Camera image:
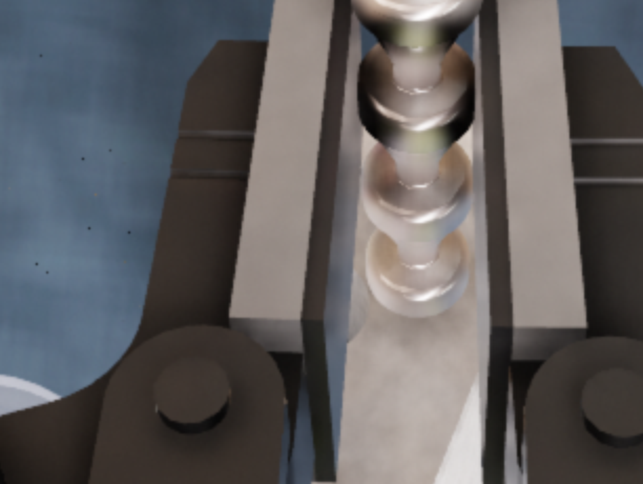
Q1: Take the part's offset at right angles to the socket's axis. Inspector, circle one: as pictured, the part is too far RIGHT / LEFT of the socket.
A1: Right

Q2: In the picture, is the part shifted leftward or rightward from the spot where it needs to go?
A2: It's shifted rightward.

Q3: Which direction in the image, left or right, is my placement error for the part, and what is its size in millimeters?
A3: Right, 12.4 mm

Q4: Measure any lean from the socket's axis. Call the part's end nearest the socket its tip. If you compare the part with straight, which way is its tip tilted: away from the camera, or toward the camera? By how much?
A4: Away from the camera, 8 degrees

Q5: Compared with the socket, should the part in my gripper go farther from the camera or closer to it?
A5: It should go farther from the camera.
